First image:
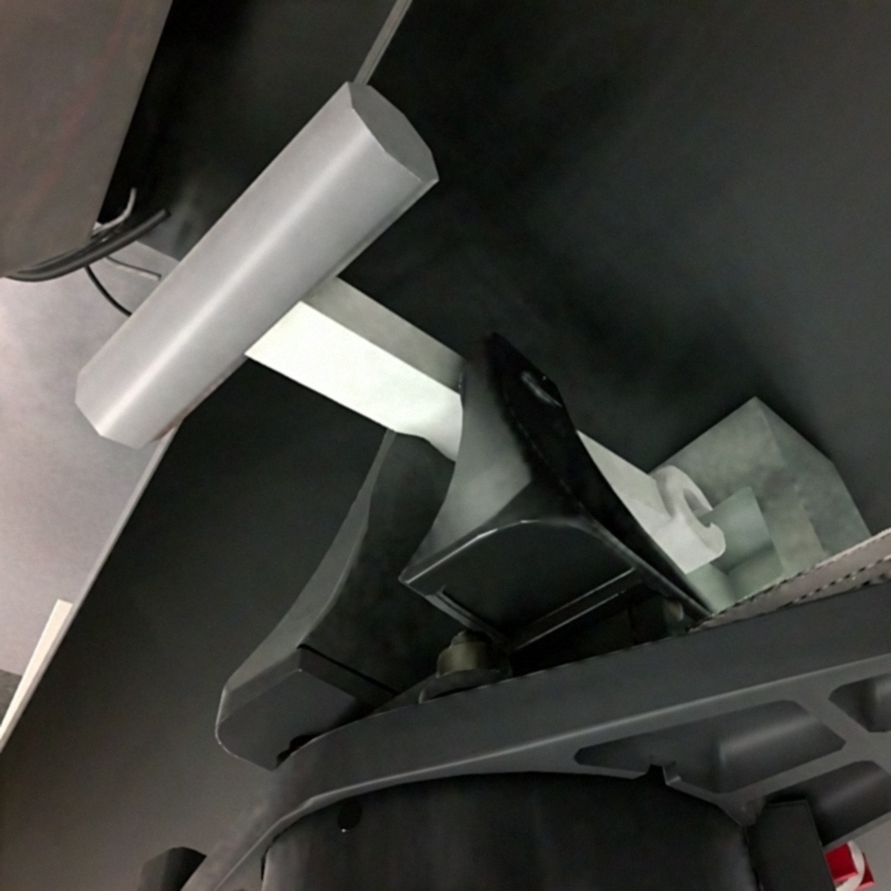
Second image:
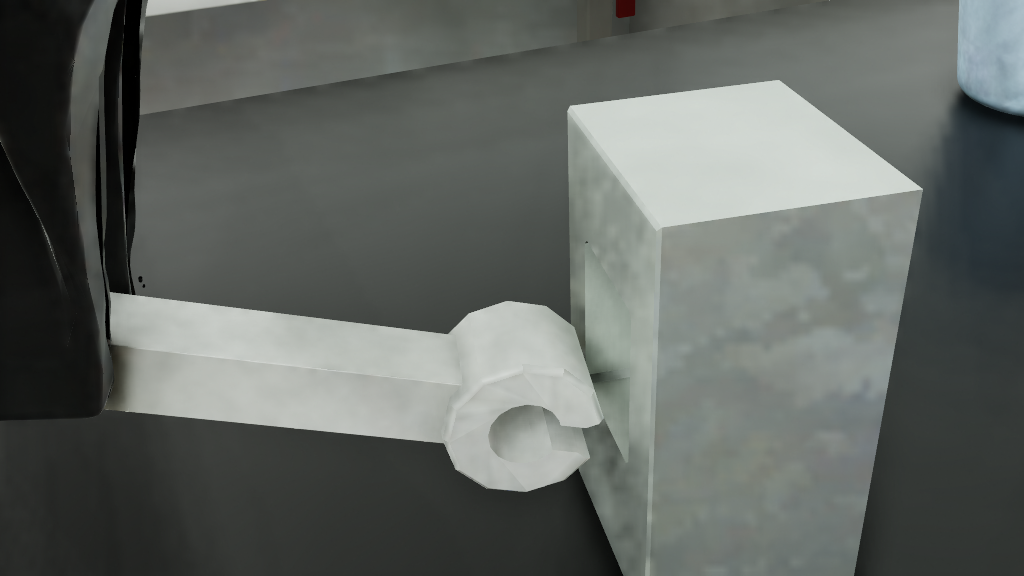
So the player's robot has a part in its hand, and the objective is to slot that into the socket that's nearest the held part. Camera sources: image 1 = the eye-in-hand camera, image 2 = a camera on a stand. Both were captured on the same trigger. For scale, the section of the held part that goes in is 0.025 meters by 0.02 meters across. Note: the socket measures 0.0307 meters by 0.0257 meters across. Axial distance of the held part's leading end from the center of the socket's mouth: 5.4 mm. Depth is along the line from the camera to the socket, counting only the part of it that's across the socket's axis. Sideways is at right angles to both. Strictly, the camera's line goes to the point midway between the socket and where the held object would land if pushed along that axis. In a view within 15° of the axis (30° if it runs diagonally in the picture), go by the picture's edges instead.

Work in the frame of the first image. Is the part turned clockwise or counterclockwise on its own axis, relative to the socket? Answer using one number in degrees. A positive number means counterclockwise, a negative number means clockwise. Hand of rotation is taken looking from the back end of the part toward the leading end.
-1.2
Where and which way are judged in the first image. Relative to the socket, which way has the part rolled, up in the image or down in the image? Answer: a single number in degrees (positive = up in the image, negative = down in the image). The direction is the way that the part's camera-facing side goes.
-1.2
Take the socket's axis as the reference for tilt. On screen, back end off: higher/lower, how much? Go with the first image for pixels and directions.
Lower, 2.9°
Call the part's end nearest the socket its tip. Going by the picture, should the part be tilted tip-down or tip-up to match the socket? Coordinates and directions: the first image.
tip-down
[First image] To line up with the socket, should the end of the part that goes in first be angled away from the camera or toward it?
toward
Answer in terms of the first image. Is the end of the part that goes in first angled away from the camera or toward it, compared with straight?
away
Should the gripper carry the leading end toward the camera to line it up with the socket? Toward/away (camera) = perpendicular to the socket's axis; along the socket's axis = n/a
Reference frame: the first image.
yes
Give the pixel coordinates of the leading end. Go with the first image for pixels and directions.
(686,540)
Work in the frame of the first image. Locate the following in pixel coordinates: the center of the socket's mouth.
(724,552)
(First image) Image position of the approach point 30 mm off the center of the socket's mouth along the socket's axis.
(646,497)
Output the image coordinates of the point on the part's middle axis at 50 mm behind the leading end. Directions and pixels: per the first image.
(577,478)
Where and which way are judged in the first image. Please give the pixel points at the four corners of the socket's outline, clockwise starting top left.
(672,535), (749,483), (785,573), (697,625)
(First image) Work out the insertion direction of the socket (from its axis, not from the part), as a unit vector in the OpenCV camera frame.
[0.76, 0.50, 0.42]
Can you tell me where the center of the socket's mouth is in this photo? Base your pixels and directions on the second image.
(606,350)
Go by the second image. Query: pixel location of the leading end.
(586,403)
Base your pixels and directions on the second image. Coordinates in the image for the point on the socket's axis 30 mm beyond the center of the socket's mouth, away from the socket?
(432,379)
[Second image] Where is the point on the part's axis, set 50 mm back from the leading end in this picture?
(283,369)
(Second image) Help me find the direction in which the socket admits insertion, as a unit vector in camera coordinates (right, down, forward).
[0.98, -0.15, 0.16]
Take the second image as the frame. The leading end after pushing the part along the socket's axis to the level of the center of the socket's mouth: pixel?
(617,398)
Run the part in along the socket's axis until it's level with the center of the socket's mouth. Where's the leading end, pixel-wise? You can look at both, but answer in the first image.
(699,549)
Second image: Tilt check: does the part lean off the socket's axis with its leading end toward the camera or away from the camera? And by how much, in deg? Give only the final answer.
away, 5.7 degrees
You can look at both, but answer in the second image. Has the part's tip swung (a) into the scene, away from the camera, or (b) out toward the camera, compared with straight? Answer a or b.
a
